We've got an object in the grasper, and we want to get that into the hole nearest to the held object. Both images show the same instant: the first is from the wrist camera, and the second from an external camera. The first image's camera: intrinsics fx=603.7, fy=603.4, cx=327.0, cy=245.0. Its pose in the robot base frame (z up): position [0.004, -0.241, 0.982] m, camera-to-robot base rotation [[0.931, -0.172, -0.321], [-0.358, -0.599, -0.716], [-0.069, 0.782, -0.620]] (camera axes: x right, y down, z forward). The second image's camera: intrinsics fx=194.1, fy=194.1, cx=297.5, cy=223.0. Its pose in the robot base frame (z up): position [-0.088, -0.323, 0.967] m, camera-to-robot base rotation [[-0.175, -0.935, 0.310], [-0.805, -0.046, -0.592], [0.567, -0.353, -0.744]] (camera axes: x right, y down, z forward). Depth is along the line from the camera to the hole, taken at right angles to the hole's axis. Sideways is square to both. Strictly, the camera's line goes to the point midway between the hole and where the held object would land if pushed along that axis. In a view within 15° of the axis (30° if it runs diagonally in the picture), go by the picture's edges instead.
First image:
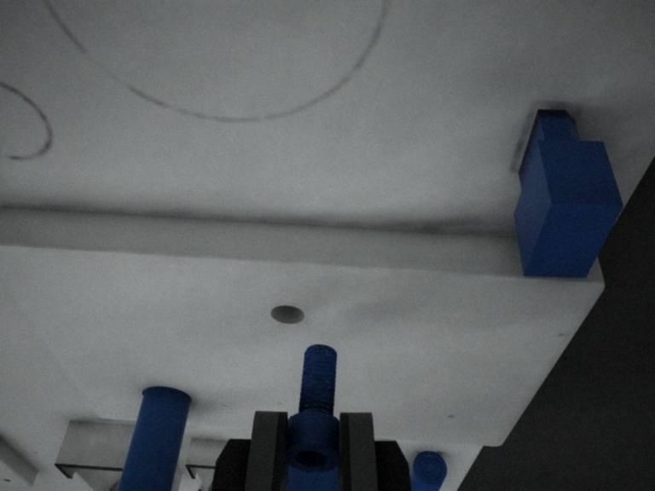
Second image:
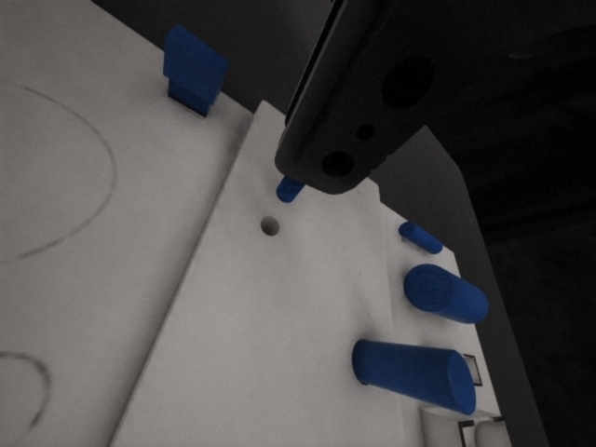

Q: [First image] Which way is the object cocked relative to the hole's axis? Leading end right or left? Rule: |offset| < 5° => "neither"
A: neither

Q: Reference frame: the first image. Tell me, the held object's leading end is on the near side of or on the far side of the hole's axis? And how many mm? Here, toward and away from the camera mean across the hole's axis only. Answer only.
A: 2.2 mm to the near side

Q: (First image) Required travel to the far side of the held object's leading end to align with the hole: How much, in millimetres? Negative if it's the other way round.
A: 2.2

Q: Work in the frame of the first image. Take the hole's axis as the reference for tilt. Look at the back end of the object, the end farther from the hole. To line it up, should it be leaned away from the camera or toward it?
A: Away

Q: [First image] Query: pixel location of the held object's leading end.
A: (320, 352)

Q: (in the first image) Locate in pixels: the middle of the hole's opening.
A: (287, 315)

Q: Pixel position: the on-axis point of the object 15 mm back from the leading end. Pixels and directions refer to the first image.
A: (316, 404)

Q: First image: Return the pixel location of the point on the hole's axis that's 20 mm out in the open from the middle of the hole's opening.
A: (278, 385)

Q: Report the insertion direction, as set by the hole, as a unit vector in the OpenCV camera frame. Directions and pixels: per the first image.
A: [0.07, -0.78, 0.62]

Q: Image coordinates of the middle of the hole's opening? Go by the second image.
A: (270, 225)

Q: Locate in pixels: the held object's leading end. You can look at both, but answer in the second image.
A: (284, 194)

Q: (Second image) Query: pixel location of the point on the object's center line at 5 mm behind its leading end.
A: (289, 187)

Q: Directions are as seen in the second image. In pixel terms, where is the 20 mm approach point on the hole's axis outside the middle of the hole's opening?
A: (296, 206)

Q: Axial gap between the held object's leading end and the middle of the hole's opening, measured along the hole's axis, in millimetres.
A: 11.2 mm

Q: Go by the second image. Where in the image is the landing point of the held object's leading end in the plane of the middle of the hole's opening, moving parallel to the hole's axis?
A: (271, 206)

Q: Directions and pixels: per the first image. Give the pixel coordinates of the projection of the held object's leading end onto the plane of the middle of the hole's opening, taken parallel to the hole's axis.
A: (324, 314)

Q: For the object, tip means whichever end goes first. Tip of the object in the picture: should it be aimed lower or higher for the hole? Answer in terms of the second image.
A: higher

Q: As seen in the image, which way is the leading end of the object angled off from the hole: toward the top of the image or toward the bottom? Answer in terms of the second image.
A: bottom
